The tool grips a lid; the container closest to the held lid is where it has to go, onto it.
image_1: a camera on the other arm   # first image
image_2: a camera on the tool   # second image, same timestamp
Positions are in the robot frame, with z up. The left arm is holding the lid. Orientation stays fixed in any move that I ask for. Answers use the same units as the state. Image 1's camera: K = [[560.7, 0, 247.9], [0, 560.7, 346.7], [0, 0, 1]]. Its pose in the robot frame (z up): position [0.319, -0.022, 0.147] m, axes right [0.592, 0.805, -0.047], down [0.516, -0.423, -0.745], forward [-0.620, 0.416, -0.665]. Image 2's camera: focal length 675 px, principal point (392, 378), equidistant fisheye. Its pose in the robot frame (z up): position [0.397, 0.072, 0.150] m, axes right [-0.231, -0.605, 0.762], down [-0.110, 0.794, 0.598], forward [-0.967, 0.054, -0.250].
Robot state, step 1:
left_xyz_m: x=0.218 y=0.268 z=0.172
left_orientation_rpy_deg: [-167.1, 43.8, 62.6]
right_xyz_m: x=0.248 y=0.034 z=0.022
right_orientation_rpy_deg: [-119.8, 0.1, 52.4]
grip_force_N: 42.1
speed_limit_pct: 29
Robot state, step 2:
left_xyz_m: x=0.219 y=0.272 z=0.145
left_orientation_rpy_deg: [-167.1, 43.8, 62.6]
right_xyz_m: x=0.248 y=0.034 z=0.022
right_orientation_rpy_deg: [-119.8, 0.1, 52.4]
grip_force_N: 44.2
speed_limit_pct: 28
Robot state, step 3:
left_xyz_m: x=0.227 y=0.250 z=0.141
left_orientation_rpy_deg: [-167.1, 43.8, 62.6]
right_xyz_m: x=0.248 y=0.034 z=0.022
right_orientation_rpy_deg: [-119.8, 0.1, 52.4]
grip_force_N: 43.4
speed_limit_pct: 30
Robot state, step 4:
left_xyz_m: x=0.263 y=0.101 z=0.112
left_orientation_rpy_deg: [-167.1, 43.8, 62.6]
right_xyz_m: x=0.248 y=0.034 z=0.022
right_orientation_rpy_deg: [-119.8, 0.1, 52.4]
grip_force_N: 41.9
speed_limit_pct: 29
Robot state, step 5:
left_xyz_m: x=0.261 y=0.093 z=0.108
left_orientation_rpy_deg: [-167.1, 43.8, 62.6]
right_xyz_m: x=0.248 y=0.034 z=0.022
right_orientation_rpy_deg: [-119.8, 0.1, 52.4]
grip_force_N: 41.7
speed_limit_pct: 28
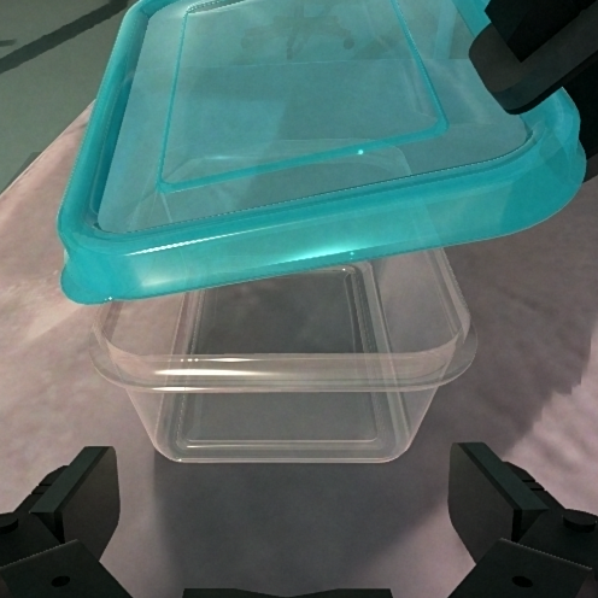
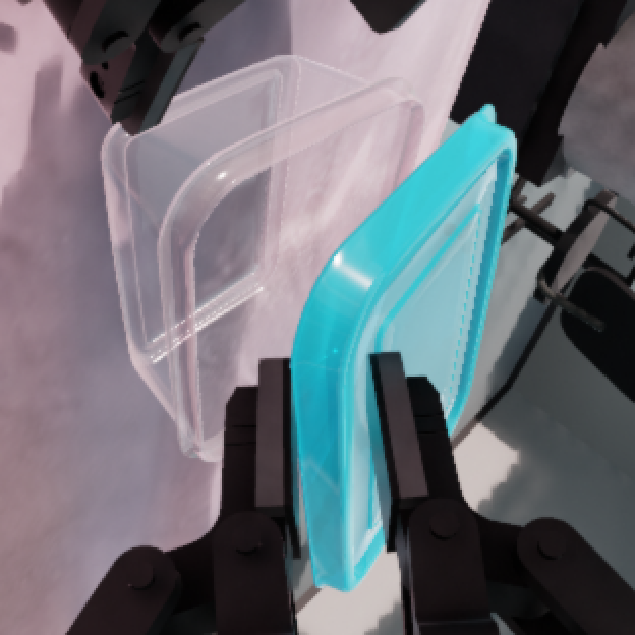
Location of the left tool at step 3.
x=0.227 y=0.250 z=0.141
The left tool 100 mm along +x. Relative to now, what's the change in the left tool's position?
x=0.100 y=0.000 z=0.000
